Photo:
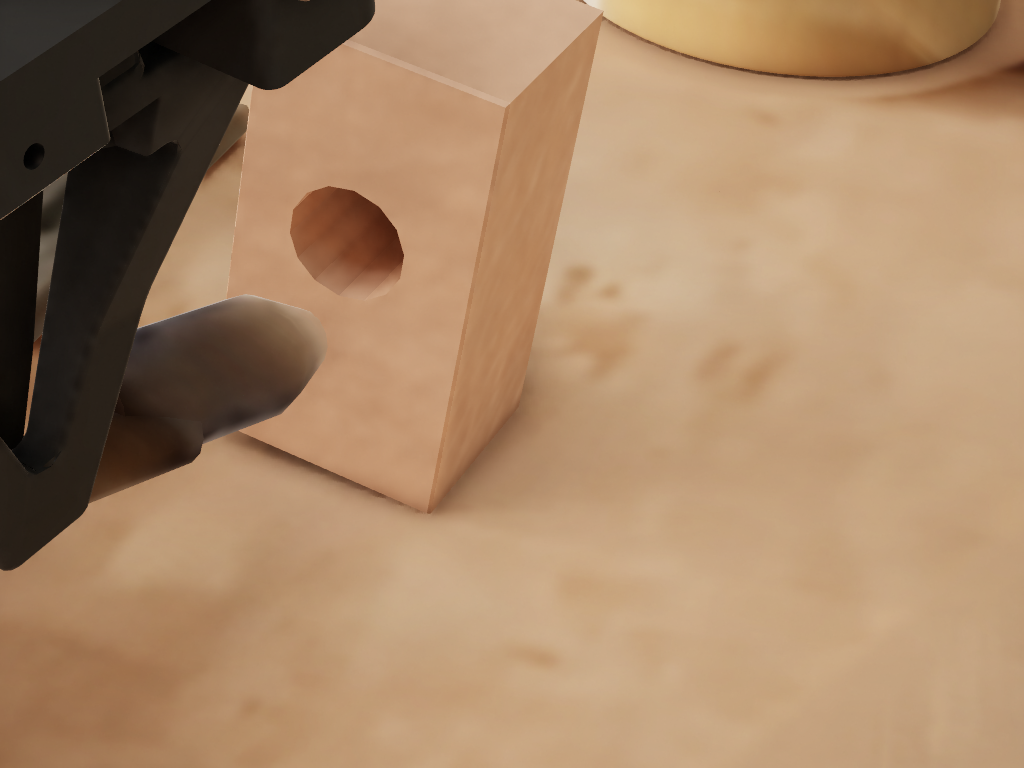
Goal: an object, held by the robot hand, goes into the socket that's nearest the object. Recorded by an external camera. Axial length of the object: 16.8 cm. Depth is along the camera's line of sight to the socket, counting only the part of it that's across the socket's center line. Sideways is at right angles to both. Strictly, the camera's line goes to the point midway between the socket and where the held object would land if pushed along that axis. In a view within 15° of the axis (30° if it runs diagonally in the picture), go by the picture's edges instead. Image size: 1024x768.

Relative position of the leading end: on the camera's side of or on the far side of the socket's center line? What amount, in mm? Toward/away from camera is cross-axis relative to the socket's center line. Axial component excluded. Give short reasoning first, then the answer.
Leading end at (304, 338), socket at (346, 244)
Gap along the axis ≈ 30.1 mm
Pushed straight in, it lands at (398, 243)
Its miss has a component of 37.0 px towards the camera
Scale that way ≈ 4.98 px/mm
Offset = 37.0 / 4.98 = 7.4 mm
Answer: Camera's side, 7.4 mm
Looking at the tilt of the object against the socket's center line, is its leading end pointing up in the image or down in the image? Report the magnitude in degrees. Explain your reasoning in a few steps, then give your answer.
Leading end at (304, 338)
50 mm back along its center line: (50, 432)
If it were straight, that would be at (118, 525)
The difference has a component of 113.9 px up in the image
At about 7.79 px/mm, that's 113.9 / 7.79 = 14.6 mm
Its tail end leans asin(14.6 / 50) = 17° that way, so its leading end points down in the image
Answer: Down, 17°
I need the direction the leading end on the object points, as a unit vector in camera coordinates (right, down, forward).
[0.59, -0.26, 0.76]
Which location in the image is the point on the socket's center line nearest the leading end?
(250, 337)
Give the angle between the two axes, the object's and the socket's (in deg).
17°
